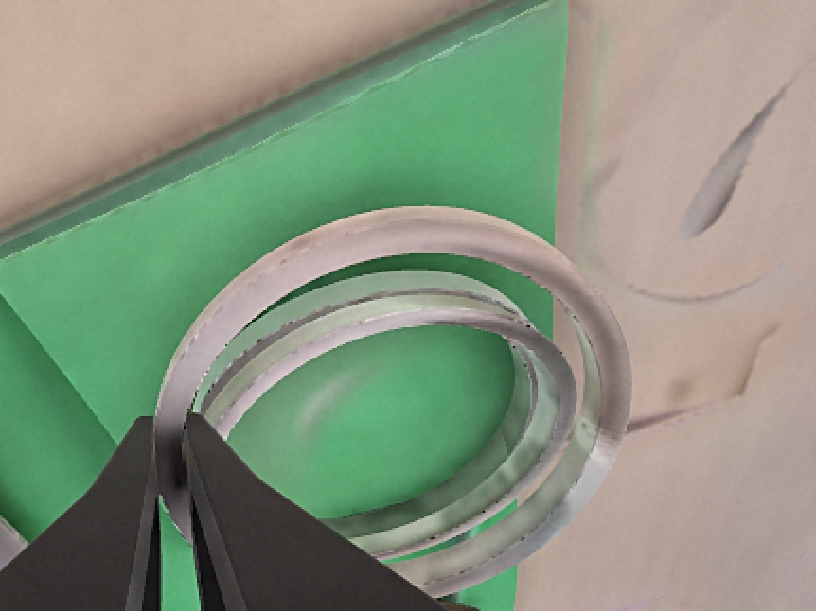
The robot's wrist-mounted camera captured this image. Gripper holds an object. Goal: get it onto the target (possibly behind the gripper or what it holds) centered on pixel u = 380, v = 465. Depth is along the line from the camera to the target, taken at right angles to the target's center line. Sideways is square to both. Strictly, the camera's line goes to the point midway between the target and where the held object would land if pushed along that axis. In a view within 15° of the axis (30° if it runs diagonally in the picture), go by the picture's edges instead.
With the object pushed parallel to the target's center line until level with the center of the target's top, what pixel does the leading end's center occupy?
(363, 396)
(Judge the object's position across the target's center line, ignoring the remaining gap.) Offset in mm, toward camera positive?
23 mm
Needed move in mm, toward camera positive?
-23 mm
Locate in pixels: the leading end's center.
(381, 429)
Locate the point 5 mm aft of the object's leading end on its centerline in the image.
(391, 445)
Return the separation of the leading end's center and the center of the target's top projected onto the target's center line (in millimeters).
9 mm
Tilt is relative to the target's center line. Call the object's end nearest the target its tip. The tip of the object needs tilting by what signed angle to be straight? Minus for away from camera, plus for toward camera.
+9°
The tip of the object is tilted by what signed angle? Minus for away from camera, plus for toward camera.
-9°
